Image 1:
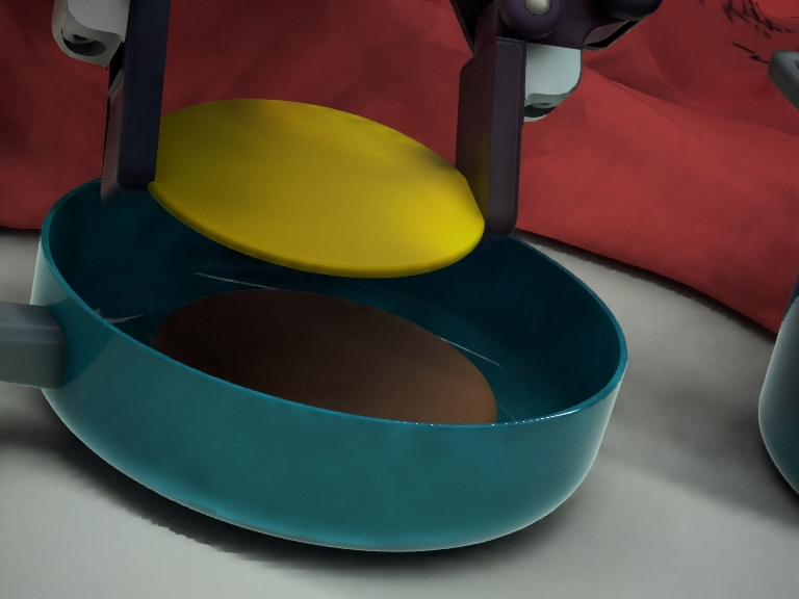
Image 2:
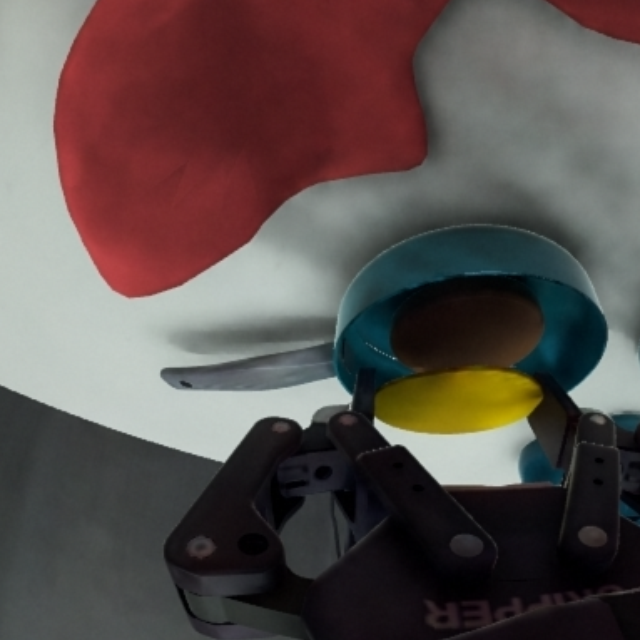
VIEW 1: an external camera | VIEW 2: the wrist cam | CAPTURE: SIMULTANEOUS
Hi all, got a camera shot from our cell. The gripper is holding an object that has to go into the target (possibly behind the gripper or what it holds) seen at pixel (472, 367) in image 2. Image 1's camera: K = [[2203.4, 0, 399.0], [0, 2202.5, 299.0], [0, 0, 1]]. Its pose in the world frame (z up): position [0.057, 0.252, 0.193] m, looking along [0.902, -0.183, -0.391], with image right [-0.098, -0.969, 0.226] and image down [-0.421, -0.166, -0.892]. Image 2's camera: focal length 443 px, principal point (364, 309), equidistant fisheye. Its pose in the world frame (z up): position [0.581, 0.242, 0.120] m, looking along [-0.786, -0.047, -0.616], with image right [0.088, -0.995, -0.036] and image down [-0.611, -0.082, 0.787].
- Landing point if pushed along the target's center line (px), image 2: (452, 363)
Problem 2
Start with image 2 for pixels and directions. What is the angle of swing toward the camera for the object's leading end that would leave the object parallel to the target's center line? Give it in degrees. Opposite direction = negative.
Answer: -4
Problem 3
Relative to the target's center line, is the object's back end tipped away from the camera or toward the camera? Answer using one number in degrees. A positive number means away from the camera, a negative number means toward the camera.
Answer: +4
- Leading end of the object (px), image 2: (456, 402)
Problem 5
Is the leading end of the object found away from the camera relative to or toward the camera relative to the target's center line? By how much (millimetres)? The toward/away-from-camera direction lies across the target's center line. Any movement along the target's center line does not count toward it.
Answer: Toward, 5 mm
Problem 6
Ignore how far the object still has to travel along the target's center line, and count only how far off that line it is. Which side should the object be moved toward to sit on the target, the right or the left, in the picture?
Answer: right
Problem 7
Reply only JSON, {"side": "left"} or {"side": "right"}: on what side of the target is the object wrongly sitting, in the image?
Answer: {"side": "left"}
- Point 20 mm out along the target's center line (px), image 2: (476, 412)
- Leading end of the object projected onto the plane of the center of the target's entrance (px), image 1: (291, 272)
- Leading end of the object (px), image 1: (311, 188)
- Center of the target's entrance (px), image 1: (337, 284)
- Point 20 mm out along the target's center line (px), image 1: (360, 187)
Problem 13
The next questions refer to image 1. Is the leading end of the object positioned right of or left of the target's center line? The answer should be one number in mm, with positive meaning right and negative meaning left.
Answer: -9
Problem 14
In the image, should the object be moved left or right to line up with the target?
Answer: Right
